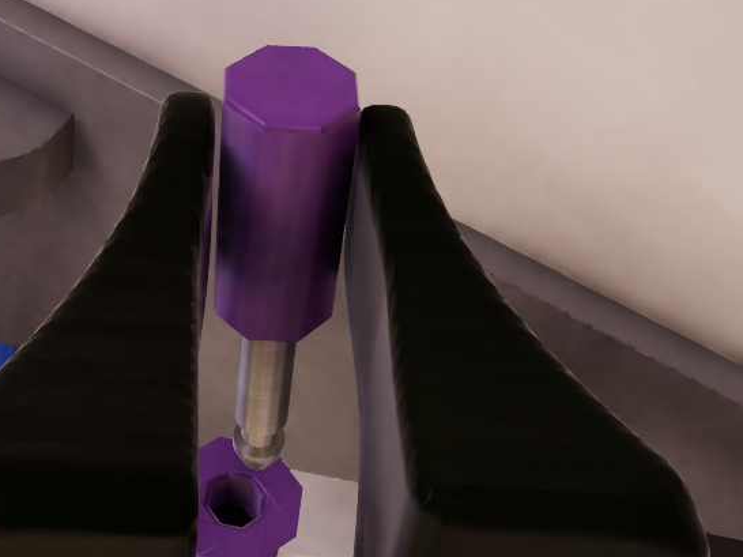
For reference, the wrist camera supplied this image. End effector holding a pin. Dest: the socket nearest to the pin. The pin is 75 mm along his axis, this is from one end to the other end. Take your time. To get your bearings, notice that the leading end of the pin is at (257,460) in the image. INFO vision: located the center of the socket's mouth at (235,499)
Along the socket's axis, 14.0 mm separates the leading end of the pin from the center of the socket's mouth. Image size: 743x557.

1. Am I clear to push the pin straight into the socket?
Not yet. Tilt the pin's back end 4° right and 5° toward the camera, pivoting on its leading end. Shift the pin 2.0 mm left. Then slide it straight in.
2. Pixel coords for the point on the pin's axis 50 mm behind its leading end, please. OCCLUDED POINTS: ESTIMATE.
(277,235)
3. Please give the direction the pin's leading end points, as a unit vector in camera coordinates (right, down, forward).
[-0.04, 0.74, 0.67]
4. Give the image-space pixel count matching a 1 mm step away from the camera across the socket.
5.5
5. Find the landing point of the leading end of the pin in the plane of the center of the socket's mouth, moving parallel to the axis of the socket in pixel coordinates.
(247,502)
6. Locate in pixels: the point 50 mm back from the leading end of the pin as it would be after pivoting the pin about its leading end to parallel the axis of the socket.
(301,264)
